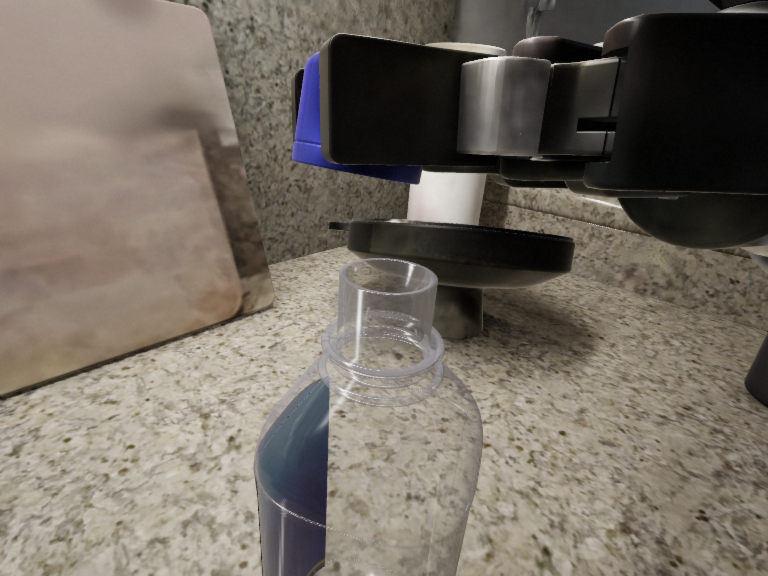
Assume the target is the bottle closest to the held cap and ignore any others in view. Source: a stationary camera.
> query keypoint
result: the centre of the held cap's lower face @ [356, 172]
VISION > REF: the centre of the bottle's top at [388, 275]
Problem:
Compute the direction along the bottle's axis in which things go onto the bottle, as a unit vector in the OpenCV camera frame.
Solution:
[-0.07, 0.91, 0.40]
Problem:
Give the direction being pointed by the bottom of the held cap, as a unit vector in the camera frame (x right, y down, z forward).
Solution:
[-0.18, 0.95, 0.26]
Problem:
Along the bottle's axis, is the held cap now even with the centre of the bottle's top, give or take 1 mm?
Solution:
no
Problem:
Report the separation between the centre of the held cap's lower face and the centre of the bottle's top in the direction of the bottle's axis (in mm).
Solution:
24 mm
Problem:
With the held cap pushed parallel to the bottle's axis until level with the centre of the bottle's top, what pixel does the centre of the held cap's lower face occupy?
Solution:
[352, 267]
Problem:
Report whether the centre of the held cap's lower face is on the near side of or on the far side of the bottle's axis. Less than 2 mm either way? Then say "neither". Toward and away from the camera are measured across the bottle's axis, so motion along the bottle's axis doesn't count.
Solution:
far side
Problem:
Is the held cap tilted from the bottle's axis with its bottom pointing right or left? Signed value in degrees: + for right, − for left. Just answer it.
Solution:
-7
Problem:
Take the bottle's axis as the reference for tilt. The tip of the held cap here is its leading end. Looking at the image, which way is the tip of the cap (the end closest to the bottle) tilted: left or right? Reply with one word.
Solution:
left
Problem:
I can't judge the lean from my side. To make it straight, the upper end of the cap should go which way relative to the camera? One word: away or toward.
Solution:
toward
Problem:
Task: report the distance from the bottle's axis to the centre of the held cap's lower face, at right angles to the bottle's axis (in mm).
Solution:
10 mm
